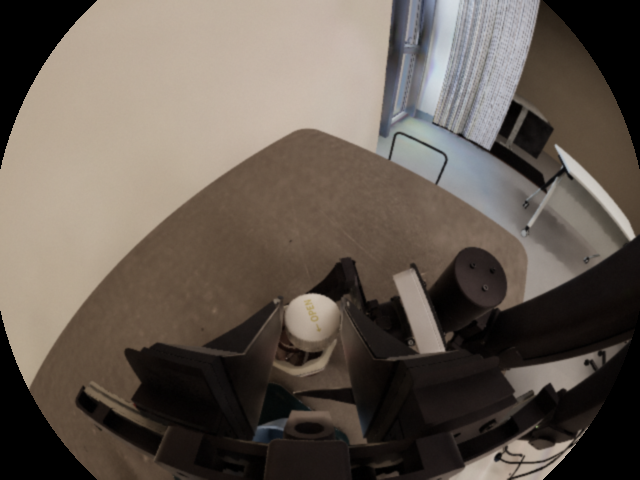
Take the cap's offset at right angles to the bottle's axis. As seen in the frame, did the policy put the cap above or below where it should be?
Below

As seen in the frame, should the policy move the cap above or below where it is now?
Above

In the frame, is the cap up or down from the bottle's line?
It's down from the line in the frame.

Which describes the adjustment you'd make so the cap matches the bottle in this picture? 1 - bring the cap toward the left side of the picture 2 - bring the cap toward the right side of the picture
1

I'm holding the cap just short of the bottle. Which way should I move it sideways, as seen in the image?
Left.

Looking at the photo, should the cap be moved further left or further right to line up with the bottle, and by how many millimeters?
Further left, 12.6 mm

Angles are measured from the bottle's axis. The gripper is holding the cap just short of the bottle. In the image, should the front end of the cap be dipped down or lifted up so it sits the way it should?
up

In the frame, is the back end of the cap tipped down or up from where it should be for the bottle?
up

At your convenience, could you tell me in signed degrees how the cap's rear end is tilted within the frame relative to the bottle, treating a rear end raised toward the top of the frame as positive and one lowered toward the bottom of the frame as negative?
+14.4°
